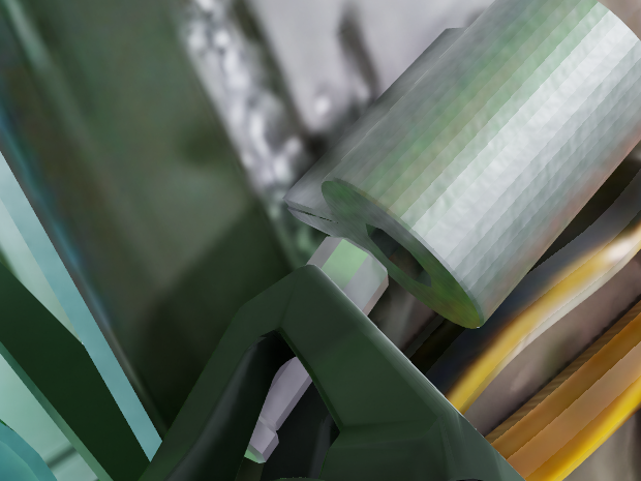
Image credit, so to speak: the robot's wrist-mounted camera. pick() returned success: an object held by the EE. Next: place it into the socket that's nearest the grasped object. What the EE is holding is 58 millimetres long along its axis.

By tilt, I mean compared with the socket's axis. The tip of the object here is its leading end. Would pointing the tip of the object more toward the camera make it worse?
No
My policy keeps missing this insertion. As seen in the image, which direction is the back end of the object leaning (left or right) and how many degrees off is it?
Right, 7 degrees
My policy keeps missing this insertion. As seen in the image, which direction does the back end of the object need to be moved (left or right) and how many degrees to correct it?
Left, 7 degrees
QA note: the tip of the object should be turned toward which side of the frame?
Right
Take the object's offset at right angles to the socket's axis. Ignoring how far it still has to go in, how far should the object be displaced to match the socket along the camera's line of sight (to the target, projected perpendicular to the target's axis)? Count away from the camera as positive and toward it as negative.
+4.2 mm
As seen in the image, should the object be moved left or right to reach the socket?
Right
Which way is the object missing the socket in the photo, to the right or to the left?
It's missing it to the left.
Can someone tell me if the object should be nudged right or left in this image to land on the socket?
It should be nudged right.
